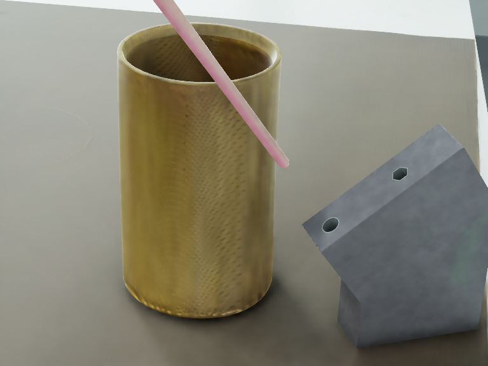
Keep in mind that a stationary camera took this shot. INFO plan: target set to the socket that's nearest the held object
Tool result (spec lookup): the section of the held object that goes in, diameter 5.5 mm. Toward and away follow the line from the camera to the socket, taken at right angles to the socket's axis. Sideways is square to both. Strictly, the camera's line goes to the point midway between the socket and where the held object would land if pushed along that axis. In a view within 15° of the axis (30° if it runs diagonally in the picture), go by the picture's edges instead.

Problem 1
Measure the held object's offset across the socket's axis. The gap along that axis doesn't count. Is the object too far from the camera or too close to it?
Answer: Too far from the camera, by 3.3 mm.
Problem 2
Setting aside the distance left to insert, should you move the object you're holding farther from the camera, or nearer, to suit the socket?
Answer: Nearer
